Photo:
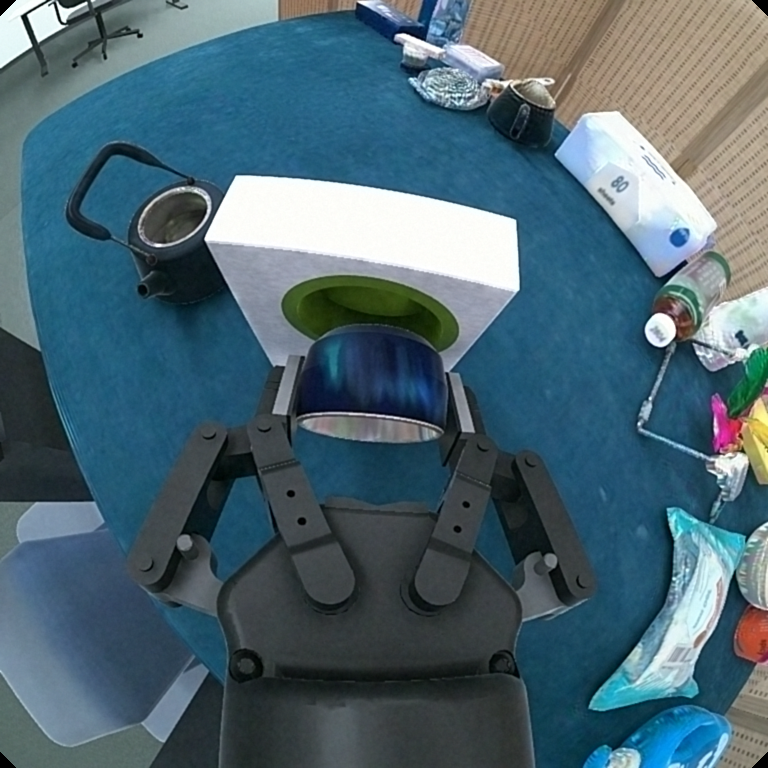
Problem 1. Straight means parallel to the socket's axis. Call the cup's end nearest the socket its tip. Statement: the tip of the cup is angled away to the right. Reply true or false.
false

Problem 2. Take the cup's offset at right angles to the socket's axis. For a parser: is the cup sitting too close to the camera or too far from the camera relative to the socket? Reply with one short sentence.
It is too far from the camera.

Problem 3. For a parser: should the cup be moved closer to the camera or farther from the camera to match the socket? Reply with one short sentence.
It should be moved closer to the camera.

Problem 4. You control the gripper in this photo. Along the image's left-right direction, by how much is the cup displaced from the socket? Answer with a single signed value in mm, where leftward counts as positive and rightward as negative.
-5.0 mm

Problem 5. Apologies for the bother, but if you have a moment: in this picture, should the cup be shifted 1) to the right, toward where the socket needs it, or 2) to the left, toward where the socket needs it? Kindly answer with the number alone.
2
